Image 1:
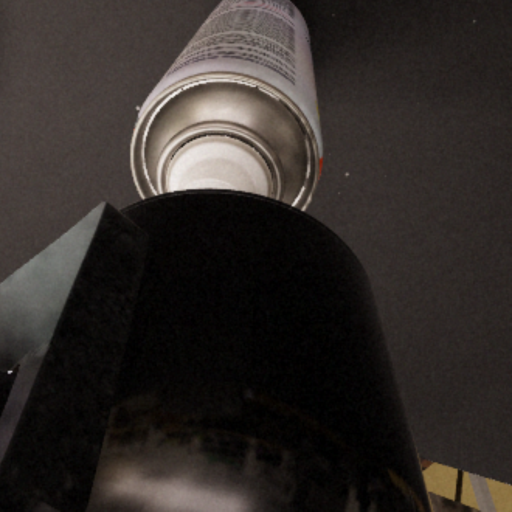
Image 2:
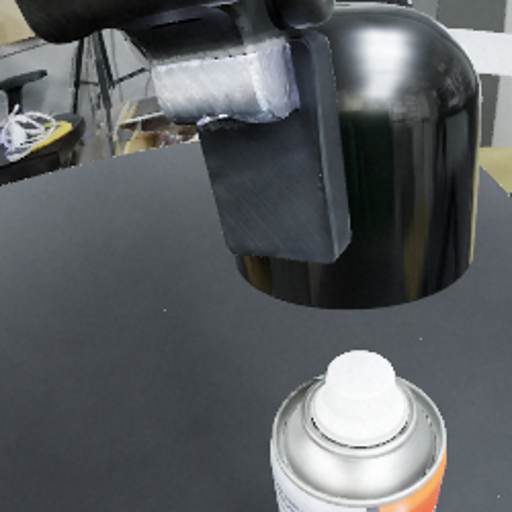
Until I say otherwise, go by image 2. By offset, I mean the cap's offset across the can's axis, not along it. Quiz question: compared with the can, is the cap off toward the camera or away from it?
Away from it
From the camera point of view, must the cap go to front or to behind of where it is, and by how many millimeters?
To front, 5.1 mm
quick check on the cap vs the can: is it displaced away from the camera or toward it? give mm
away from the camera, 5.1 mm
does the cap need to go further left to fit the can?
no
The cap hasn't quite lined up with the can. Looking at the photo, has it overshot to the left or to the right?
It has overshot to the left.
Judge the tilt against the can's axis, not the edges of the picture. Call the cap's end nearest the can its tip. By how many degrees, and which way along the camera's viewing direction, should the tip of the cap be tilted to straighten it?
3° away from the camera
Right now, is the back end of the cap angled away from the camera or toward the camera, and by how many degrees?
Away from the camera, 3 degrees
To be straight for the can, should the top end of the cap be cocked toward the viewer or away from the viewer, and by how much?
Toward the viewer, 3°
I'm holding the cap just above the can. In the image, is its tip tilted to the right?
Yes
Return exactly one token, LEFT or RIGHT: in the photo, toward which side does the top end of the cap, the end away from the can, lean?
LEFT
